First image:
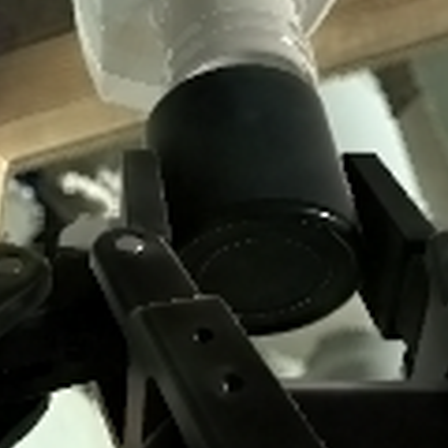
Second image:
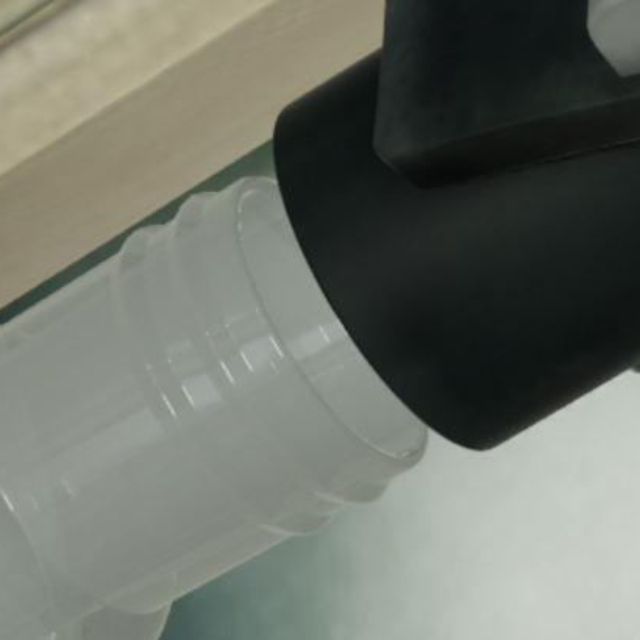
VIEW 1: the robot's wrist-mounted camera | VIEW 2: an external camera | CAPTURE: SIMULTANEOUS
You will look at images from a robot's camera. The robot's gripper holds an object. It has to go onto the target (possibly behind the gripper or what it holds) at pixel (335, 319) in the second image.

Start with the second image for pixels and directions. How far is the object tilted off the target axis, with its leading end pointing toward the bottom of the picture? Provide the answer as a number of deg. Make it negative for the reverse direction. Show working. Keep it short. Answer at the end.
Leading end at [391, 278]
20 mm back along its center line: [552, 183]
If it were straight, that would be at [552, 183]
The difference has a component of 0.4 px toward the bottom of the picture
At about 9.9 px/mm, that's 0.4 / 9.9 = 0.0 mm
Its rear end leans asin(0.0 / 20) = 0° that way
Answer: 0

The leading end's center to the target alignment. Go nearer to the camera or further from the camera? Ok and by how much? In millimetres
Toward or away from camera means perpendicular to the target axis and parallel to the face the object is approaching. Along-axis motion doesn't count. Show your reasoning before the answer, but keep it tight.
The second image: leading end at [391, 278], target at [335, 319]
The first image: leading end at [234, 134], target at [242, 107]
Let g be the gap along the axis, d the offset away from the second image's camera, and s the offset downward in the second image
s ≈ -0.7 mm
In the second image it looks 7.1 mm out along the axis: 0.94 g + 0.33 d = 7.1
In the first image it looks -2.9 mm across the axis (right is positive): -0.92 d - 0.39 s = -2.9
Solving: g = 6.3 mm, d = 3.4 mm
Answer: 3.4 mm nearer

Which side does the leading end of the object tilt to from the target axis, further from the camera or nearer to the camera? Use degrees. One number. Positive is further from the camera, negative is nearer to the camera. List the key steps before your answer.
Leading end at [391, 278]
20 mm back along its center line: [552, 183]
If it were straight, that would be at [552, 183]
The difference has a component of 0.4 px nearer to the camera
At about 2.38 px/mm, that's 0.4 / 2.38 = 0.2 mm
Its rear end leans asin(0.2 / 20) = 1° that way, so its leading end points further from the camera
Answer: 1
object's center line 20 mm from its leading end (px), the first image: [246, 199]
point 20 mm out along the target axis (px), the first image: [254, 169]
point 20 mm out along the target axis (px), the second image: [496, 224]
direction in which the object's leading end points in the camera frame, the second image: [-0.85, 0.46, 0.26]
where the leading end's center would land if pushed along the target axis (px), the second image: [341, 307]
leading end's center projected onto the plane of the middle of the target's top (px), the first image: [231, 116]
